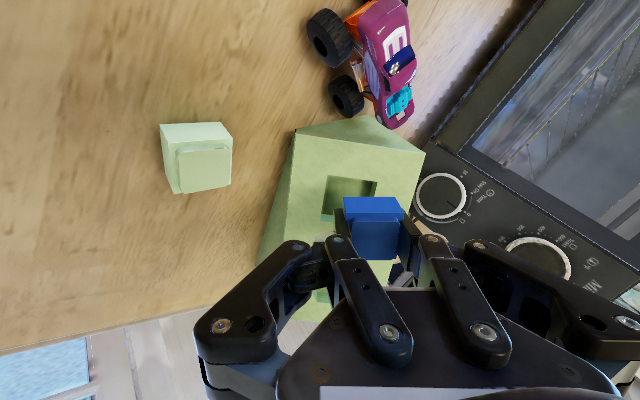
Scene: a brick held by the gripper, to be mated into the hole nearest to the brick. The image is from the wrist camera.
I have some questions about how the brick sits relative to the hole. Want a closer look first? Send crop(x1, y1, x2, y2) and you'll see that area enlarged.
crop(290, 110, 450, 270)
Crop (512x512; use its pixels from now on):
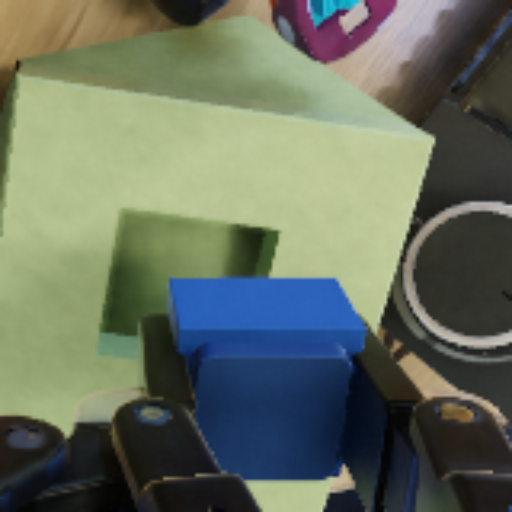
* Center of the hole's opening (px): [185, 294]
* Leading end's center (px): [245, 350]
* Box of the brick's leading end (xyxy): [161, 277, 337, 417]
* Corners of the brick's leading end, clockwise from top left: [168, 277], [337, 277], [316, 417], [161, 417]
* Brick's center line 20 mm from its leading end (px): [264, 408]
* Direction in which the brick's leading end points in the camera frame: [-0.01, -0.46, 0.89]
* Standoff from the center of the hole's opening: 25.7 mm
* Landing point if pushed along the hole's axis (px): [225, 299]
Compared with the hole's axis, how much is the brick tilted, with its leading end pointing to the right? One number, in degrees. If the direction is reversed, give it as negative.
2
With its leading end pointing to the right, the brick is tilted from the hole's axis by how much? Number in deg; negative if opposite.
2
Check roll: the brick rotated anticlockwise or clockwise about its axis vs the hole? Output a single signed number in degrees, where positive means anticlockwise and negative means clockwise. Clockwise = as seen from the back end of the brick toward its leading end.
8
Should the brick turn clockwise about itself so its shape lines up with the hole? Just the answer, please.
Yes
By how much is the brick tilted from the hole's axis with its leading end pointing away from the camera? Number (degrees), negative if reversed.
-5
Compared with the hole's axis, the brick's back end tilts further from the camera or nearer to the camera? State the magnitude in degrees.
Further, 5 degrees
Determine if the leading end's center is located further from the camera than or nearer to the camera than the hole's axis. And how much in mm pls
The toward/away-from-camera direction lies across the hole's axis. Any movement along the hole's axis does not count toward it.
Further, 4.5 mm
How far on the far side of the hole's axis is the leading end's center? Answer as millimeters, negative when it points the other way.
4.5
